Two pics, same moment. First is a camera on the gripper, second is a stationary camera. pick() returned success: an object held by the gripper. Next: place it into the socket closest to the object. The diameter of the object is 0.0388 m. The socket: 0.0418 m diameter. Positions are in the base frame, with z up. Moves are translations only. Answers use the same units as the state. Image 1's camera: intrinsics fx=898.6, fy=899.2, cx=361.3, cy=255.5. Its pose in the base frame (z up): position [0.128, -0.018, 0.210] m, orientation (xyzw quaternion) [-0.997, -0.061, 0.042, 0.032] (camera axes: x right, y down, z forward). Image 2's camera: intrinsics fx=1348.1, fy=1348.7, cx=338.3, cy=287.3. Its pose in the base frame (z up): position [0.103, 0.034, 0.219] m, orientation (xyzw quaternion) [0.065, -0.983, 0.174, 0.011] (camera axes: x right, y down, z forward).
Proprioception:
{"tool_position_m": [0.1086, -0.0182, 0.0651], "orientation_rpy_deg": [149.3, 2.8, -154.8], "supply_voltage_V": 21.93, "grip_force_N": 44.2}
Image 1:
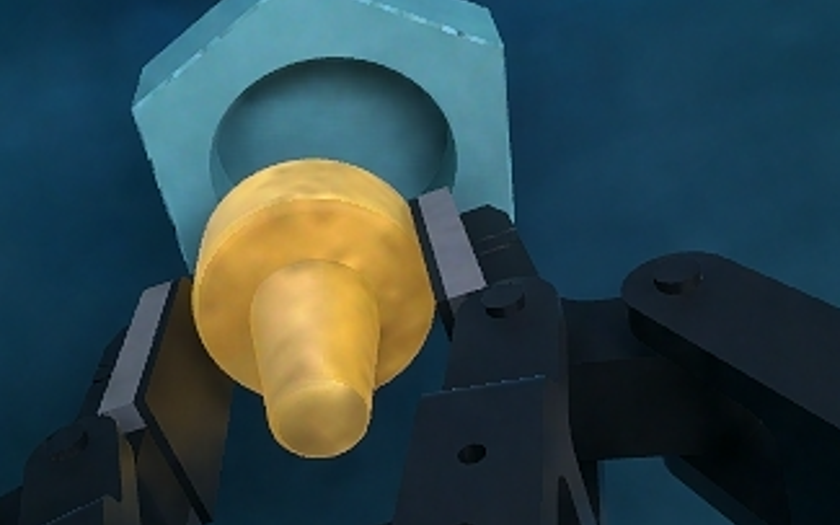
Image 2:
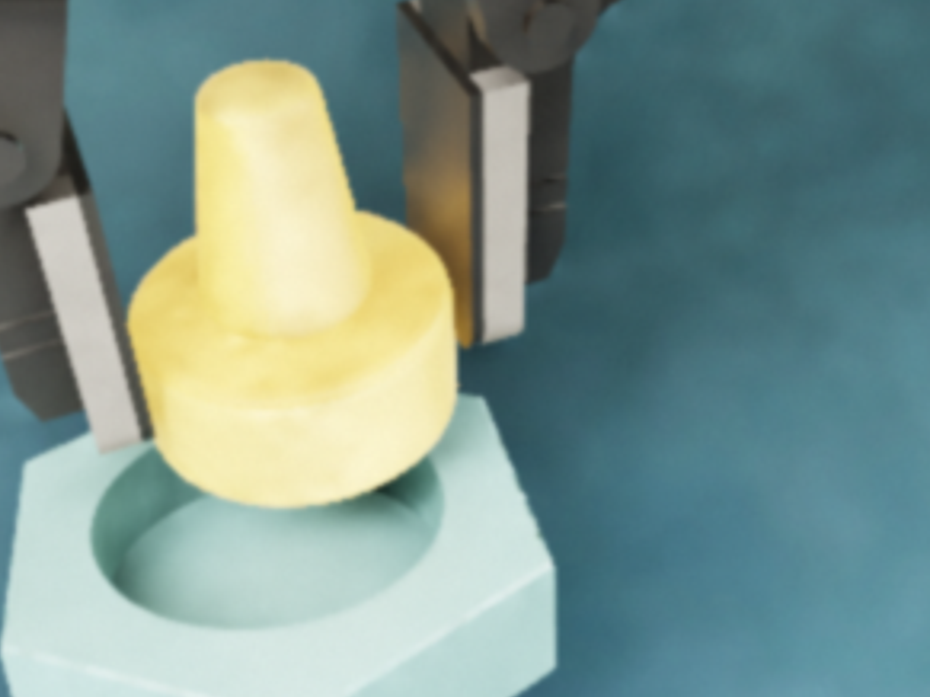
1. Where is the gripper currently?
[0.1086, -0.0182, 0.0651]
